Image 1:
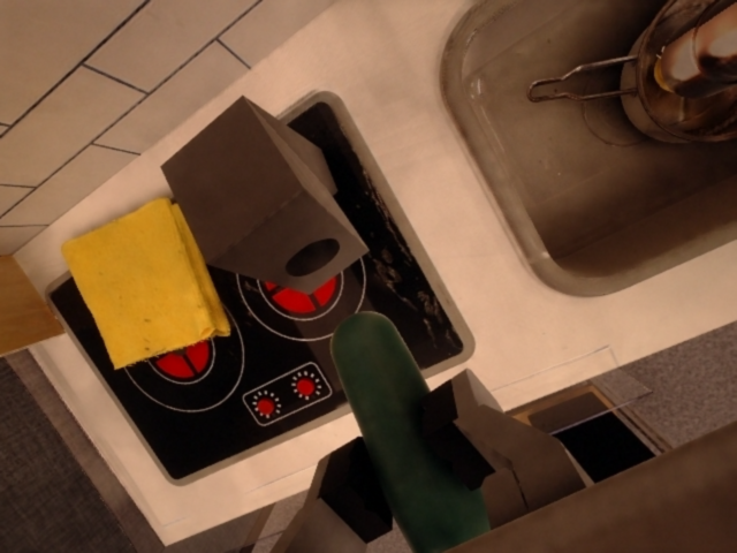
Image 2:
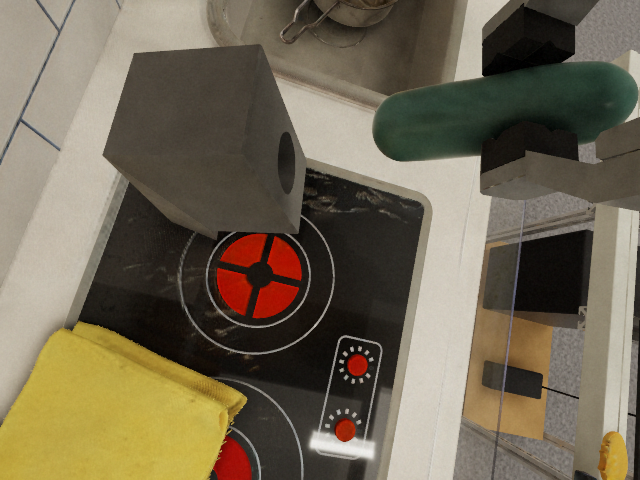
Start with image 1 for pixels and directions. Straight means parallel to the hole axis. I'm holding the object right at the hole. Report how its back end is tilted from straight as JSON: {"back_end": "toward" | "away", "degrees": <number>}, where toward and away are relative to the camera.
{"back_end": "toward", "degrees": 12.6}
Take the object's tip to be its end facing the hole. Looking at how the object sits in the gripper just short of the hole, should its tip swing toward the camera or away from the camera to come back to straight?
Its tip should swing 12.6° toward the camera.
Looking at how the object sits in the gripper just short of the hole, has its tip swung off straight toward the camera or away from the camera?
Its tip has swung 12.6° away from the camera.
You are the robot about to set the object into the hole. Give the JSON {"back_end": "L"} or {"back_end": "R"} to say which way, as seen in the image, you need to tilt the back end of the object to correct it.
{"back_end": "R"}
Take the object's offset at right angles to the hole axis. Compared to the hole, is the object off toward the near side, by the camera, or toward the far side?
Toward the near side, 15 mm.
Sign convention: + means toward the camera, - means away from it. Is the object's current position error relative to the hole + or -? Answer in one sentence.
The error is +.
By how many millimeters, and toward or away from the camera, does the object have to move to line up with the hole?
15 mm away from the camera.
